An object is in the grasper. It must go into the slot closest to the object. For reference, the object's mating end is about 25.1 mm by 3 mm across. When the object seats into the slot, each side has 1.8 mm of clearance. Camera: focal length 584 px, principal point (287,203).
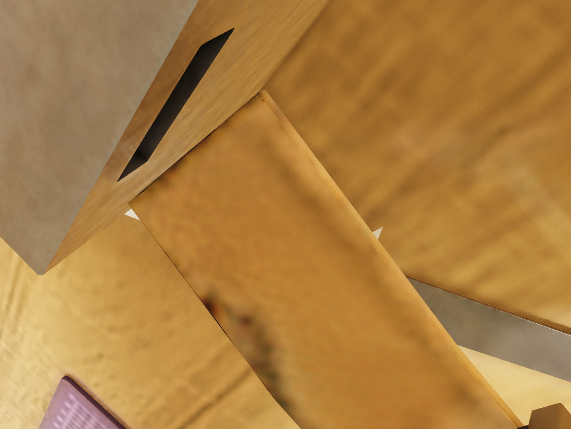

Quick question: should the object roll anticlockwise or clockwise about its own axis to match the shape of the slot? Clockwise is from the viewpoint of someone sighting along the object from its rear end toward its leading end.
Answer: Anticlockwise
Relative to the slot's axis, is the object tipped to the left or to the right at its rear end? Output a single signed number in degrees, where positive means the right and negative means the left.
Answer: -5.9
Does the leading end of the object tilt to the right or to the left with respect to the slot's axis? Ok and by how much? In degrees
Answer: 5.9° right
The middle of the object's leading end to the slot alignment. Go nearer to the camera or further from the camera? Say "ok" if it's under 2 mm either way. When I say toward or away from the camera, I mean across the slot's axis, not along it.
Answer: Nearer
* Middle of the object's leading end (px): (192,147)
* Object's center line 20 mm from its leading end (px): (286,265)
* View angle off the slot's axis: 77.4°
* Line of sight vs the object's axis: 81.7°
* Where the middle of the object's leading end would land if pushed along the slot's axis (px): (168,122)
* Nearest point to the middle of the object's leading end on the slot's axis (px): (194,138)
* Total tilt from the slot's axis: 5.9°
